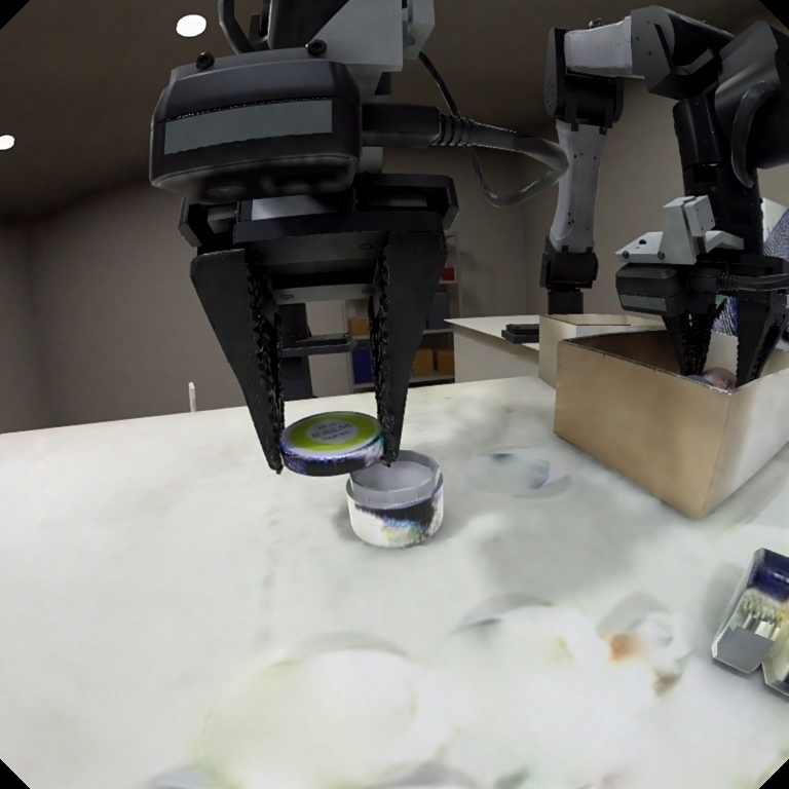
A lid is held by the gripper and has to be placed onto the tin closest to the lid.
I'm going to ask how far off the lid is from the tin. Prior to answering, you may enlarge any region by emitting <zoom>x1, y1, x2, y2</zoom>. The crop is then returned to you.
<zoom>210, 300, 510, 600</zoom>
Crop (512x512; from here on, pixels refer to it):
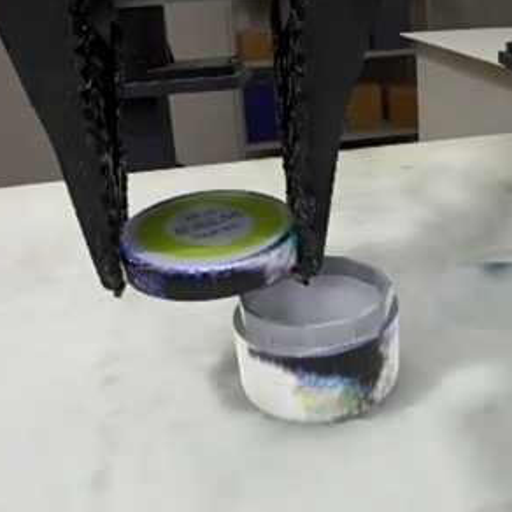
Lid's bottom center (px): (210, 252)
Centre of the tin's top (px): (314, 287)
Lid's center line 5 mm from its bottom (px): (208, 232)
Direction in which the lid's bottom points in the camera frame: [0.03, 0.94, 0.35]
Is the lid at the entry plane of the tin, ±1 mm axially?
No
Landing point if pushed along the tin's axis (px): (217, 296)
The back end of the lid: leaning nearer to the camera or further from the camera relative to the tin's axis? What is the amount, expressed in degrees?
Nearer, 4°
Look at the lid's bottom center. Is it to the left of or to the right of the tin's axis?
Left
